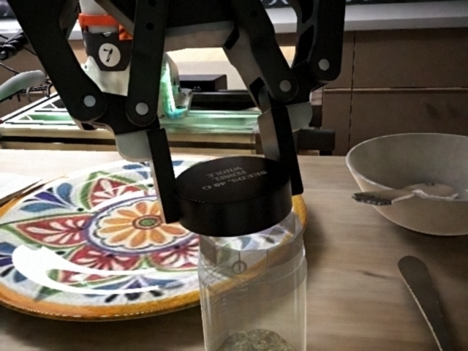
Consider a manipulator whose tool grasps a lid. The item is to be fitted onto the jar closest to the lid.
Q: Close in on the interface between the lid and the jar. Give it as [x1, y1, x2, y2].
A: [110, 110, 350, 350]
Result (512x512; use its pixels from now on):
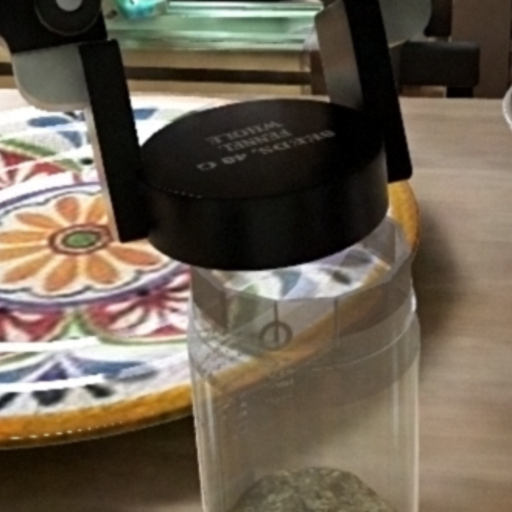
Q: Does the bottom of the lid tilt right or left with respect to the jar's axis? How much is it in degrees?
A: right, 3°
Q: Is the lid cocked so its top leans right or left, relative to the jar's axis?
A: left
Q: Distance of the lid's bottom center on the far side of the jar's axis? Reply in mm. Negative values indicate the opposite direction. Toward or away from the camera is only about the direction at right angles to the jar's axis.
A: 6.4
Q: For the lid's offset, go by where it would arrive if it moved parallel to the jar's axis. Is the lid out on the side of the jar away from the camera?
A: Yes
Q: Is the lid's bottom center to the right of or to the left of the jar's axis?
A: left
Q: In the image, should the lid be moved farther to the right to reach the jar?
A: Yes
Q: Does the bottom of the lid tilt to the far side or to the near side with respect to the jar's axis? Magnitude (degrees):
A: 0°
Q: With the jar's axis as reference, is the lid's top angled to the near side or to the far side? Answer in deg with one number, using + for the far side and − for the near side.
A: 0
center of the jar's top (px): (298,243)
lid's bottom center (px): (264,207)
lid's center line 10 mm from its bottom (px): (259,159)
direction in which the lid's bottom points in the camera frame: [0.10, 0.92, 0.39]
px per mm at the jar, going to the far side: 2.6
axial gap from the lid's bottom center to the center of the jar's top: 4.6 mm
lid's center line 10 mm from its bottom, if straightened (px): (262,159)
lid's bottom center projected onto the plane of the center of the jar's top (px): (266,228)
